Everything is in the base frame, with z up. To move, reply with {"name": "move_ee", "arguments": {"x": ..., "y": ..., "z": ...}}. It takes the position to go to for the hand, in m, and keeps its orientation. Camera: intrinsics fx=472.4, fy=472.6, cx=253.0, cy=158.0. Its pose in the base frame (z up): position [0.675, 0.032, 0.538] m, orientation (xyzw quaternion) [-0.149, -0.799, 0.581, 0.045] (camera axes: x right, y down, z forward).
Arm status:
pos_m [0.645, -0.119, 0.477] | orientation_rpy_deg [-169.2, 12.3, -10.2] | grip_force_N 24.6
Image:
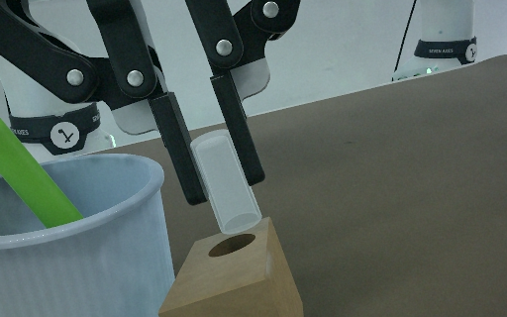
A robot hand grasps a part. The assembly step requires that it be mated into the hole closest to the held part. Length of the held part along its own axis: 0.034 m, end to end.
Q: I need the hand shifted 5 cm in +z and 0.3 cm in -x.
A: {"name": "move_ee", "arguments": {"x": 0.642, "y": -0.119, "z": 0.527}}
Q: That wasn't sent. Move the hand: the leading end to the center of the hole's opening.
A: {"name": "move_ee", "arguments": {"x": 0.651, "y": -0.112, "z": 0.473}}
